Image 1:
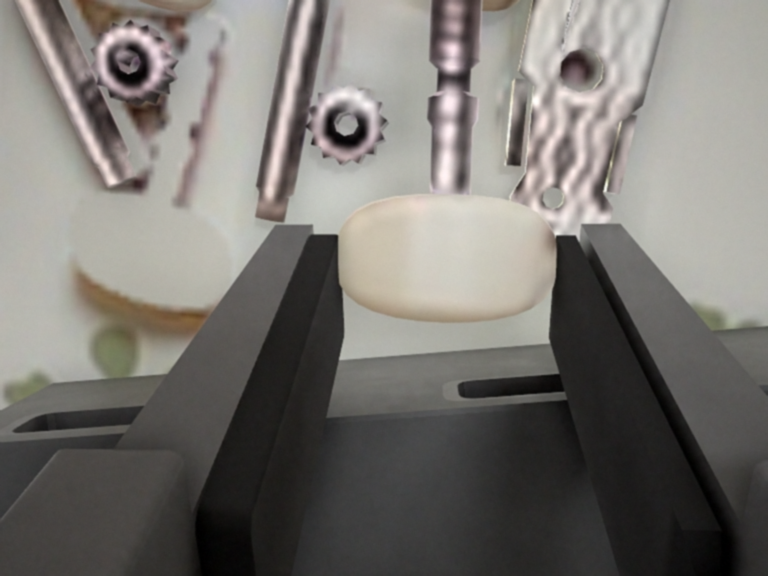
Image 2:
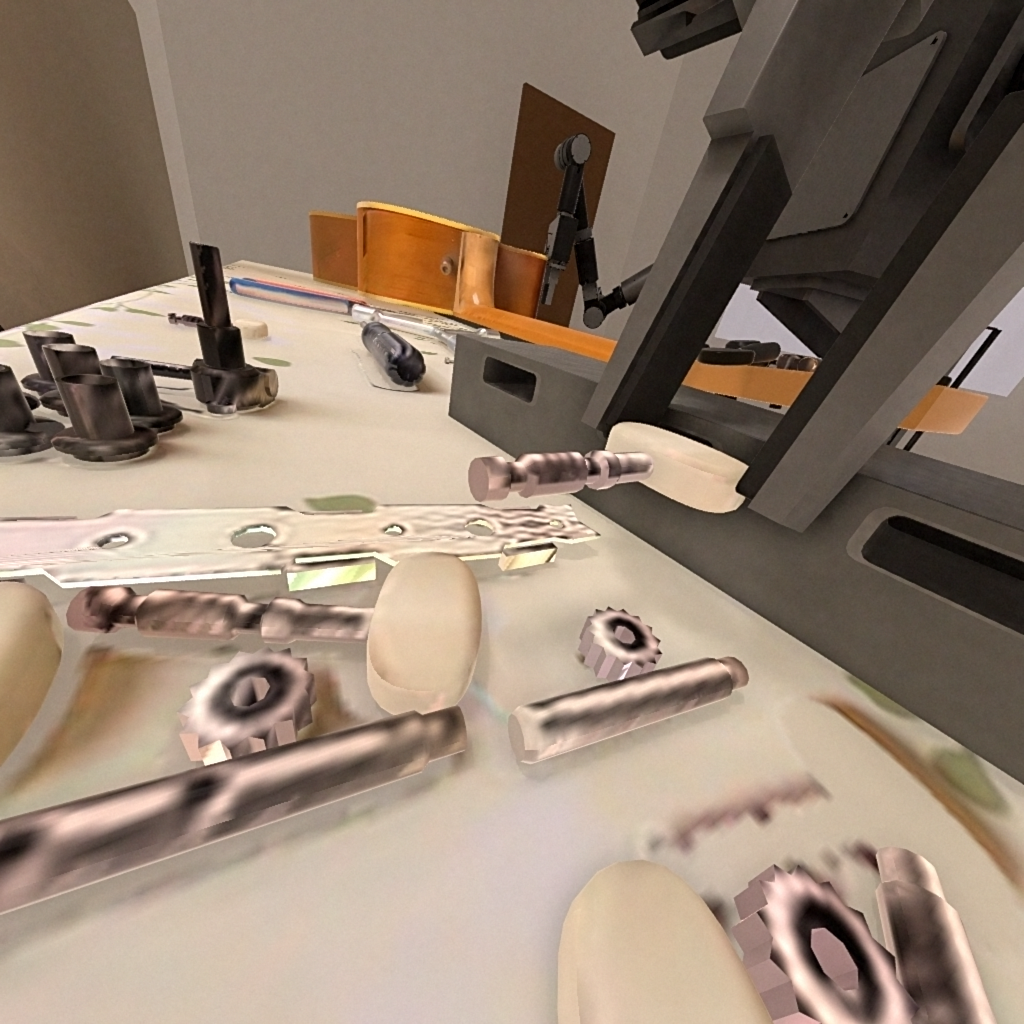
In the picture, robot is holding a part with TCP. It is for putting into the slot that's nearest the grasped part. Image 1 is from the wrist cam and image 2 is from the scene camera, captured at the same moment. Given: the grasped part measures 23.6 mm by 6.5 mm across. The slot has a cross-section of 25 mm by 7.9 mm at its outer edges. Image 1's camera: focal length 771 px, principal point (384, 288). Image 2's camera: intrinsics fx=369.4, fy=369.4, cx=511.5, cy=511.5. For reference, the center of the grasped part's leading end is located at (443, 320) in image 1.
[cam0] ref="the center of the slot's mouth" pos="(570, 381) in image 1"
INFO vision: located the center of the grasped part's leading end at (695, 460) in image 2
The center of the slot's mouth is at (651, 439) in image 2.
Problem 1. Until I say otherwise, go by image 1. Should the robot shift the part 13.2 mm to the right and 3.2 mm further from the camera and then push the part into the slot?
No. Tilt the part's tail end 6.2° to the left, pivoting on its leading end. Then make that move, and slide it straight in.

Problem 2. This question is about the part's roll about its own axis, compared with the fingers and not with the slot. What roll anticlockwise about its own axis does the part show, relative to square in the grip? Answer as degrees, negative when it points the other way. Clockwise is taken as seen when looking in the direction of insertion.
1.6
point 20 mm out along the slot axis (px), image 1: (558, 201)
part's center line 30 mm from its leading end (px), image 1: (451, 34)
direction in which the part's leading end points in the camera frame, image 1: [-0.02, 0.99, 0.12]
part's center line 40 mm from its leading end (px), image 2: (492, 478)
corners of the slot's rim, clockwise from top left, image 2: (611, 403), (716, 443), (698, 482), (600, 436)
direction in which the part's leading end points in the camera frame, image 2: [0.84, -0.13, 0.53]
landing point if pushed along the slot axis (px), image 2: (716, 456)
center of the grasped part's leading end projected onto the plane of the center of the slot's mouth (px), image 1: (450, 395)

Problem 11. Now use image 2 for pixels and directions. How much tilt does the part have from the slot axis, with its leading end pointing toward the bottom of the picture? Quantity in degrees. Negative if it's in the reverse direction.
2.8

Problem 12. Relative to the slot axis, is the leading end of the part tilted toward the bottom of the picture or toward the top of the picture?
down
